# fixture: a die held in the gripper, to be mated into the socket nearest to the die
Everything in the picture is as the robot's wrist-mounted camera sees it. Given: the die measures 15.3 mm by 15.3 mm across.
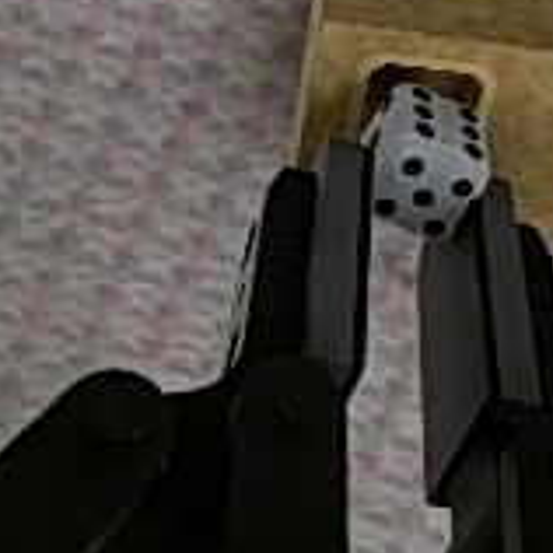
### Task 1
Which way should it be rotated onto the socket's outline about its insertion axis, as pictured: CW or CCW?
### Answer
CCW
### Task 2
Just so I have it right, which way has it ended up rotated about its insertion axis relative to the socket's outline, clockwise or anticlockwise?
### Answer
Clockwise
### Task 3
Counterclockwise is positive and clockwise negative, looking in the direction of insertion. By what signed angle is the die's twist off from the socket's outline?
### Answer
-19.2°
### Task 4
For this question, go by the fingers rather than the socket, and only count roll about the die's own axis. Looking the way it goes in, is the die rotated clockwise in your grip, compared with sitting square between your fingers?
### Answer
Yes
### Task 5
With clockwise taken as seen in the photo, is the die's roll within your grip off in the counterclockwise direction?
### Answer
No
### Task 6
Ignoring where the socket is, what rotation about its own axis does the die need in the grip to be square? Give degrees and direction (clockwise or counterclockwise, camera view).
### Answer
10.3° counterclockwise
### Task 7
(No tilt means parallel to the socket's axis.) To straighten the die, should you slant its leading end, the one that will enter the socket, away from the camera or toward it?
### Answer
toward
